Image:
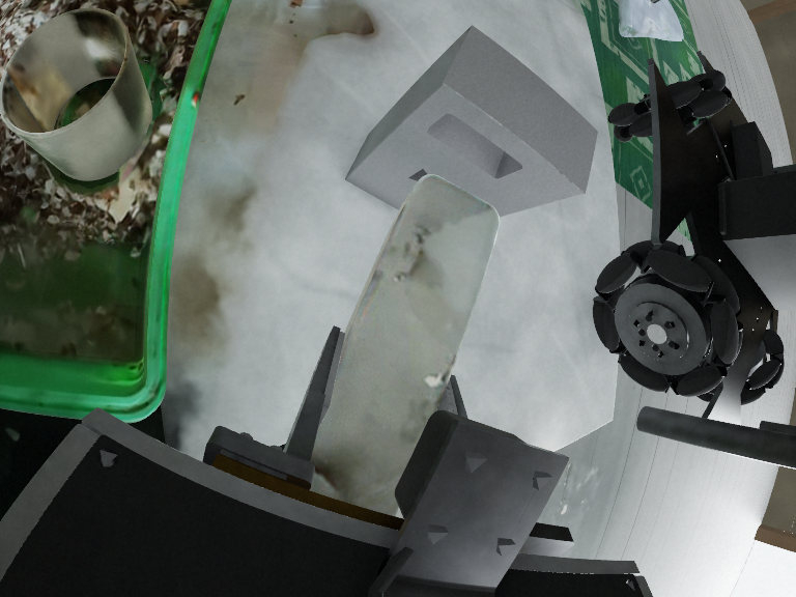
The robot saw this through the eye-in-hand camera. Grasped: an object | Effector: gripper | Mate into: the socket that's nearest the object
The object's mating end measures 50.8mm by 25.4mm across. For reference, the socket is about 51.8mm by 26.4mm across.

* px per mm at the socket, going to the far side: 1.0

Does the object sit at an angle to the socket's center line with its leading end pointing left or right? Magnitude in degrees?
1 degree left

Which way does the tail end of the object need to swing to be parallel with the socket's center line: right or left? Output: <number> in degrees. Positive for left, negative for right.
1
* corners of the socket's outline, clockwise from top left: (424, 131), (448, 111), (525, 167), (496, 179)
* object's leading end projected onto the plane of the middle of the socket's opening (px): (470, 161)
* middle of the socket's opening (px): (475, 148)
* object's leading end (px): (456, 198)
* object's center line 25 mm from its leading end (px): (442, 236)

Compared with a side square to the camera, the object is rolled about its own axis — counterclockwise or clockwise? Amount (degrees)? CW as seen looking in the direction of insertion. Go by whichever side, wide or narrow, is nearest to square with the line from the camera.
14 degrees clockwise
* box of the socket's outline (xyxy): [424, 111, 525, 179]

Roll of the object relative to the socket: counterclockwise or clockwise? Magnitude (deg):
10 degrees counterclockwise

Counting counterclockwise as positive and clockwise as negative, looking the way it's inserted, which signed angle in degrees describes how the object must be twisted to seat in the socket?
-10°

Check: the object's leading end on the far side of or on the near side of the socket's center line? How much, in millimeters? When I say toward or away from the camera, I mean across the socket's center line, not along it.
14.8 mm to the far side

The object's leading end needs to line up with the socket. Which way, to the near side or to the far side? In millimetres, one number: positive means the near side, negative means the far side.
14.8
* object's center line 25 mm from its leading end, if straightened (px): (440, 238)
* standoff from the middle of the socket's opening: 25.9 mm

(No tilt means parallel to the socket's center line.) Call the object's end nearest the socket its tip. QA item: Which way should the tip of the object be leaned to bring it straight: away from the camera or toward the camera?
The tip should be leaned 7° toward the camera.

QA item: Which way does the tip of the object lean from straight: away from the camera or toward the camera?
The tip leans 7° away from the camera.

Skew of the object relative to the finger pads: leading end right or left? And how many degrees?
1 degree right
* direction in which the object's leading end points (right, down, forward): [0.36, -0.89, 0.28]
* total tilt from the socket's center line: 7 degrees
